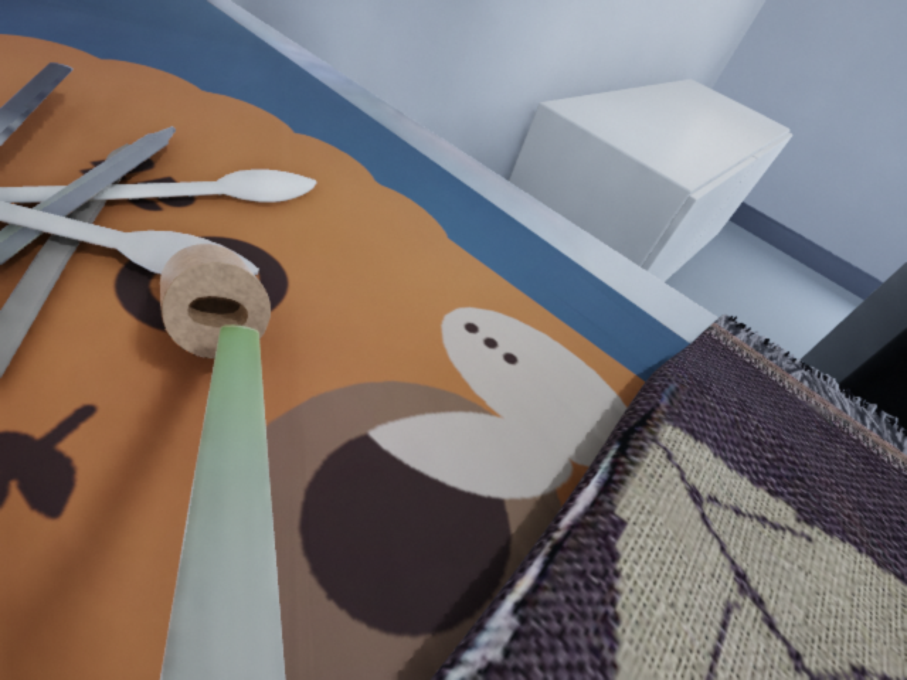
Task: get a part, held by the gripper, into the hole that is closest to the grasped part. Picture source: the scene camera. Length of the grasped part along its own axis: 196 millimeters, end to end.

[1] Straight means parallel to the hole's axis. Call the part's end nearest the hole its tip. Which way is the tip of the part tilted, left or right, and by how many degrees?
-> Right, 7 degrees

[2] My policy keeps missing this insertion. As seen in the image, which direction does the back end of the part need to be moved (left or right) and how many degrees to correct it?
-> Right, 7 degrees

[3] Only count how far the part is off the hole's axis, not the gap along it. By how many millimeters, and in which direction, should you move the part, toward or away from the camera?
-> 1 mm toward the camera

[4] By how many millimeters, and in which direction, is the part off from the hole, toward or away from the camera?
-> 1 mm away from the camera

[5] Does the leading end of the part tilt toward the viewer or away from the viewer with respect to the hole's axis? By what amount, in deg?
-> Away, 4°

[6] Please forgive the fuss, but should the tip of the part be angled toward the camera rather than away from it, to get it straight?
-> Yes

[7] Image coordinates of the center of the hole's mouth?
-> (218, 312)

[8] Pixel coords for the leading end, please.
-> (239, 330)

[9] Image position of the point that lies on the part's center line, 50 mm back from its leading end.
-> (238, 423)

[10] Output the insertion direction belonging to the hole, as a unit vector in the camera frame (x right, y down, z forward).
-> [-0.48, -0.31, 0.82]

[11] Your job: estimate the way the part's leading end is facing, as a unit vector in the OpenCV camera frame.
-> [-0.37, -0.29, 0.88]

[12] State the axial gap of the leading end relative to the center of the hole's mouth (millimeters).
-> 18 mm

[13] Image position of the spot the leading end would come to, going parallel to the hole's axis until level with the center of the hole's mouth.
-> (230, 311)

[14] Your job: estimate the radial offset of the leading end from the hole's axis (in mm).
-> 3 mm
